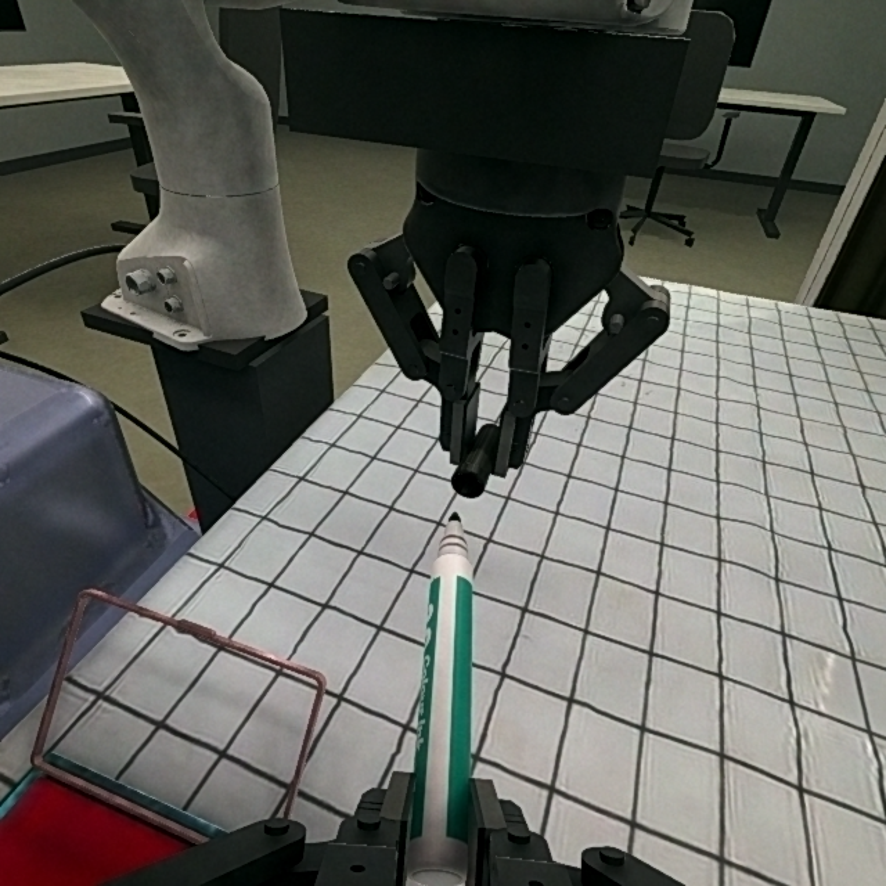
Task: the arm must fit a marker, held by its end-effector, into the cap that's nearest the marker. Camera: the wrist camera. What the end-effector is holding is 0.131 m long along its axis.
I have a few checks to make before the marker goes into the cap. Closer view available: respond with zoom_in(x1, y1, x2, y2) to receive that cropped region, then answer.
zoom_in(380, 430, 520, 570)
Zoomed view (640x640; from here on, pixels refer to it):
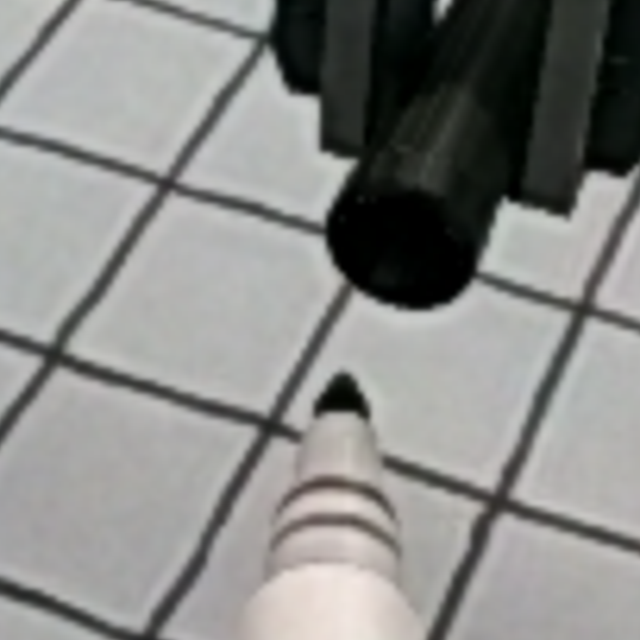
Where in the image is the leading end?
(343, 375)
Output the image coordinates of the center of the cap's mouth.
(398, 249)
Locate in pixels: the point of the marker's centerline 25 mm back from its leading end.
(333, 577)
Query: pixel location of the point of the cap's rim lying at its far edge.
(378, 292)
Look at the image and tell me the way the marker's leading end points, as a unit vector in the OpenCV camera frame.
[0.05, -0.61, 0.79]
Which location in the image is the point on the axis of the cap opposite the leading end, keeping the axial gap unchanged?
(345, 359)
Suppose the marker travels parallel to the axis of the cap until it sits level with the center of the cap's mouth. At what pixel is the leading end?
(395, 265)
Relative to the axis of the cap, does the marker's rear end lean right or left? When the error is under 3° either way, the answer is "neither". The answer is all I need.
right
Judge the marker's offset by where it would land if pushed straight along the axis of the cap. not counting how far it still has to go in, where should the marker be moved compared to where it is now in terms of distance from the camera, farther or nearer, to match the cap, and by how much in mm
nearer, 2.1 mm
